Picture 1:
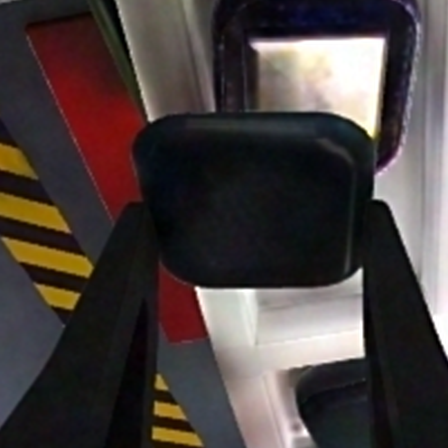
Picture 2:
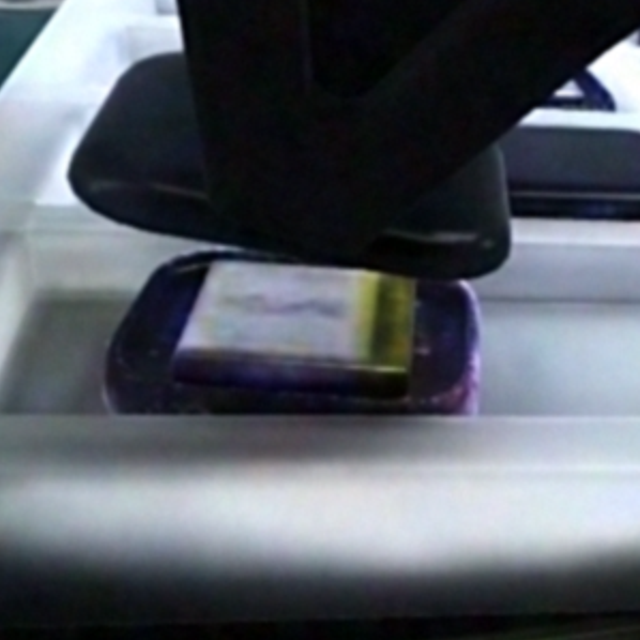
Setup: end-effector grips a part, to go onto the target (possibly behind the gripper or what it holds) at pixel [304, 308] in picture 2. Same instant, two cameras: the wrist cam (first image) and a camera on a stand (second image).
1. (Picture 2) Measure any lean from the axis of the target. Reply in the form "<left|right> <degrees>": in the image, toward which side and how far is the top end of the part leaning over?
right 7
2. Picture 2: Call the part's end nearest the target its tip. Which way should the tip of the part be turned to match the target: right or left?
Right
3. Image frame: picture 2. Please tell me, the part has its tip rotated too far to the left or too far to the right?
Too far to the left.
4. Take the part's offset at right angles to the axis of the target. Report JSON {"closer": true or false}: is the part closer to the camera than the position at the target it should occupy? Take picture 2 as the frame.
{"closer": true}
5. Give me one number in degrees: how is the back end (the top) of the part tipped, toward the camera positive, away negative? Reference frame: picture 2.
+7°
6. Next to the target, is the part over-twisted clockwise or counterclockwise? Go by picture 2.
counterclockwise
